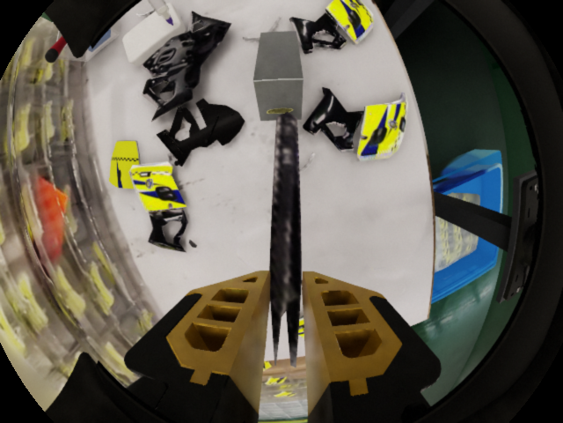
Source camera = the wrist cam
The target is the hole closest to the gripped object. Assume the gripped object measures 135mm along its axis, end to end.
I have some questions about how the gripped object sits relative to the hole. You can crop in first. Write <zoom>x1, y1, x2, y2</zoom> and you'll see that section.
<zoom>240, 80, 340, 180</zoom>
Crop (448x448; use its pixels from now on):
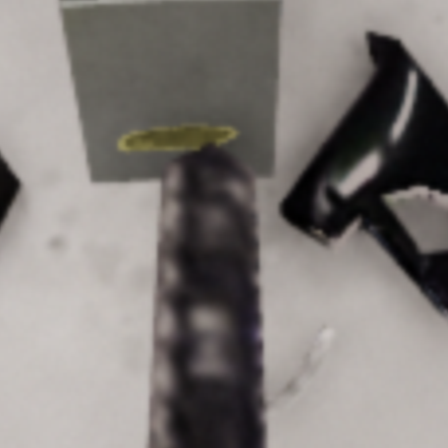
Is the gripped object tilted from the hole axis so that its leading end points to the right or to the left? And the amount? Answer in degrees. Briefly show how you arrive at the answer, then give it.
Leading end at (205, 143)
30 mm back along its center line: (206, 367)
If it were straight, that would be at (210, 343)
The difference has a component of 4.0 px to the left
At about 9.24 px/mm, that's 4.0 / 9.24 = 0.4 mm
Its tail end leans asin(0.4 / 30) = 1° that way, so its leading end points to the right
Answer: 1° right
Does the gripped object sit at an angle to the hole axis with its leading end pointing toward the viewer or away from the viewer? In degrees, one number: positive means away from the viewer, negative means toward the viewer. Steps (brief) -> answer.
If it were straight, the gripped object would be seen about 44° from end-on
It's seen about 55° from end-on
Its tail end leans 55 - 44 = 11° away from the viewer, so its leading end points toward the viewer
Answer: -11
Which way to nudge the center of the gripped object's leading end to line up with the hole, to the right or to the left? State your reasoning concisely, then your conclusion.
Leading end at (205, 143), hole at (177, 137)
Gap along the axis ≈ 3.9 mm
Pushed straight in, it lands at (204, 122)
Its miss has a component of 26.8 px to the right
Scale that way ≈ 7.95 px/mm
Offset = 26.8 / 7.95 = 3.4 mm
Answer: left
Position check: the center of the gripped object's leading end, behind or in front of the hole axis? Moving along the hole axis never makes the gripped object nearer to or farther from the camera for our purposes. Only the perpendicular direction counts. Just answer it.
in front
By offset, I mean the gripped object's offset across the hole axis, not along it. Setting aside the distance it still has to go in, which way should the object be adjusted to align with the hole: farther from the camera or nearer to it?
Farther
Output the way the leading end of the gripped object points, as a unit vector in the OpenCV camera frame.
[0.00, -0.99, 0.15]
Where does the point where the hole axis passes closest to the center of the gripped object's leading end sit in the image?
(178, 158)
